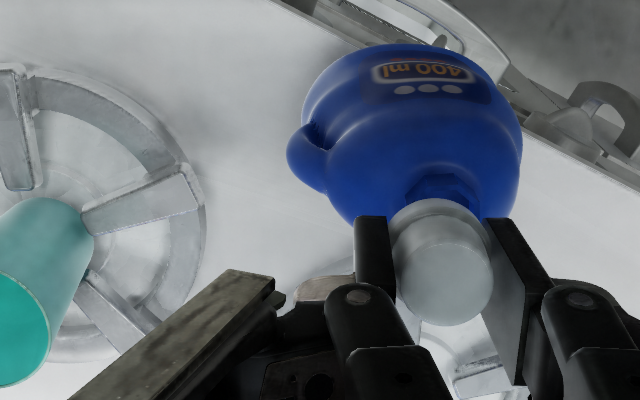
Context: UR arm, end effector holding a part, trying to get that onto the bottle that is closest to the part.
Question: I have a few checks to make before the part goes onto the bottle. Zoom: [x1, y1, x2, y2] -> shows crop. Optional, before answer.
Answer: [310, 110, 540, 340]
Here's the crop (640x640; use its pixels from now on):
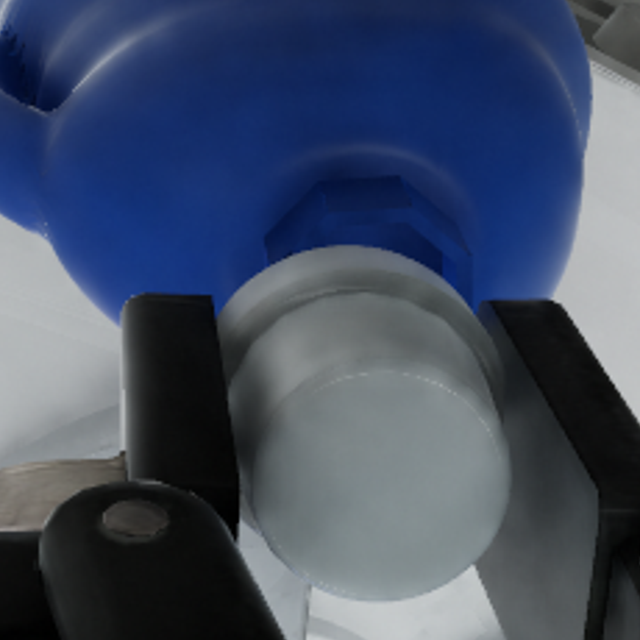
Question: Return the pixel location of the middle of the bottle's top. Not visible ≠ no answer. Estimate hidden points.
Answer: (372, 302)
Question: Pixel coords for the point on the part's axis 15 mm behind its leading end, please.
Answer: (365, 446)
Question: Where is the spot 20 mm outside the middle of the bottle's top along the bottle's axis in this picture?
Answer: (408, 401)
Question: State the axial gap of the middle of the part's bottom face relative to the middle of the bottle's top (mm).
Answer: 18.5 mm
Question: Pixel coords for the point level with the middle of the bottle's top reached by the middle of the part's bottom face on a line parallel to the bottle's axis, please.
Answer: (315, 297)
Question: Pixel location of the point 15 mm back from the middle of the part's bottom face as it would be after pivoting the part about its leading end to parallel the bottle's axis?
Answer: (368, 475)
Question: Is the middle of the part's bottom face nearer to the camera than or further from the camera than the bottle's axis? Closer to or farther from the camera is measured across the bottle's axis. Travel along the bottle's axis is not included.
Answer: nearer
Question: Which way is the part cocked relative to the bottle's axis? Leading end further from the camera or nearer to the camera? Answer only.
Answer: further
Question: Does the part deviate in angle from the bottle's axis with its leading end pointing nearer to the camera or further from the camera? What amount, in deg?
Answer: further, 9°
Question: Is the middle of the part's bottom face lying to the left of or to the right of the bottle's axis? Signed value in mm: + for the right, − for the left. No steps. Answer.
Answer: -4.8
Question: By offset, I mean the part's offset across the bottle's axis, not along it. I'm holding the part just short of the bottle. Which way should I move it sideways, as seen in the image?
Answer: Right.
